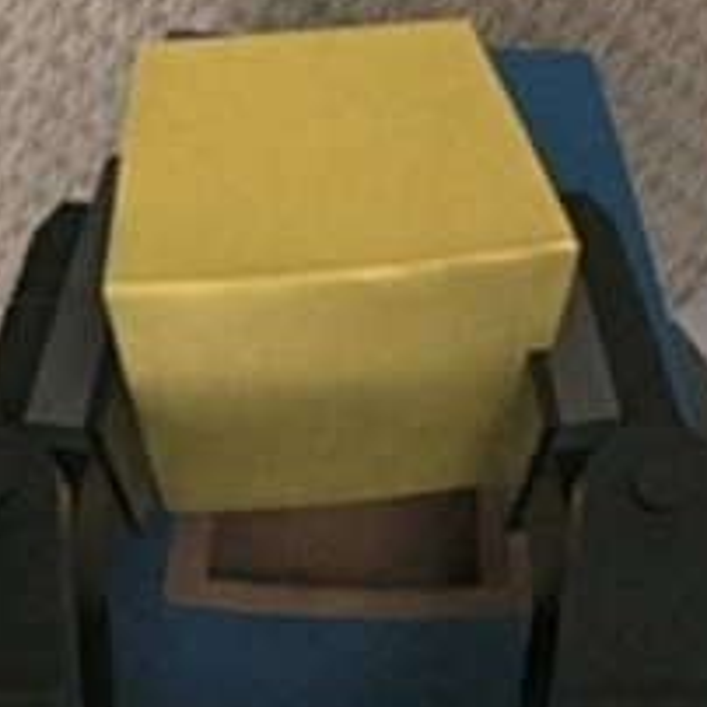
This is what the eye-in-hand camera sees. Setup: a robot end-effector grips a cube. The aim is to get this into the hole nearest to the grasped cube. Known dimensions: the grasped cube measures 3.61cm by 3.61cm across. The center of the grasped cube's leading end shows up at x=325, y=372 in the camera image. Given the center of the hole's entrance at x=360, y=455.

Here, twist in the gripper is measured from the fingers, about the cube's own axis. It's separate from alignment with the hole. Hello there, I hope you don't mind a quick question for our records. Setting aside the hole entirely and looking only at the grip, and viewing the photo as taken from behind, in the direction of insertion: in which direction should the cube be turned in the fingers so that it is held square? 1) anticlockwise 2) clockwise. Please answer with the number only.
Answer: 2

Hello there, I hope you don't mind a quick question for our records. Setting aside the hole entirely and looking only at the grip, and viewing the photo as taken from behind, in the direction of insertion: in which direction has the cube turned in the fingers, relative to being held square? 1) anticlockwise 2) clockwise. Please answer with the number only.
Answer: 1

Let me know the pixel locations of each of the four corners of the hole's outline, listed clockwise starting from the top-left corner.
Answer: x=230, y=328, x=492, y=339, x=510, y=587, x=196, y=578

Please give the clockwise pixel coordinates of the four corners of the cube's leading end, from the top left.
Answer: x=173, y=272, x=446, y=249, x=513, y=481, x=164, y=515

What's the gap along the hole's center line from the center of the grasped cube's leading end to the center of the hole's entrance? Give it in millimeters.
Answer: 15.0 mm

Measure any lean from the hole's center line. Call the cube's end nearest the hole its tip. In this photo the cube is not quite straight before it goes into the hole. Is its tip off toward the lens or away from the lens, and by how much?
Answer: Toward the lens, 7°

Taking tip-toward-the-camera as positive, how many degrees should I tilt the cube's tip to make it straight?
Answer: -7 degrees

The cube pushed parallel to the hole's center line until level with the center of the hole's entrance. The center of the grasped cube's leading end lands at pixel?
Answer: x=316, y=424

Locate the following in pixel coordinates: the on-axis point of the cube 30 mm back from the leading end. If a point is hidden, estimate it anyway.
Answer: x=324, y=181

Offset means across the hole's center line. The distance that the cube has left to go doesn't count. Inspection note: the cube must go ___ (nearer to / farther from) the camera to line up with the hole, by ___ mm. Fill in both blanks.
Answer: Nearer to, 3.3 mm

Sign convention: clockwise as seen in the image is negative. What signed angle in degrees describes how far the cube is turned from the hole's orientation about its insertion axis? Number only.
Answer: 8

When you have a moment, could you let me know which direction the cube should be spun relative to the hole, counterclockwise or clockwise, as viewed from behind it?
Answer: Clockwise

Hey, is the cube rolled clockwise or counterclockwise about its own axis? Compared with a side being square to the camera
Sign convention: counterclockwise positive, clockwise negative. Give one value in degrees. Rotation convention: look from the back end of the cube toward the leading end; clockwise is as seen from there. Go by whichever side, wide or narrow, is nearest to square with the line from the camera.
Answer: 6

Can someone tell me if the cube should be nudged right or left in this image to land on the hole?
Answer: It should be nudged right.

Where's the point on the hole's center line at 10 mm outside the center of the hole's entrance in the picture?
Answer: x=369, y=423
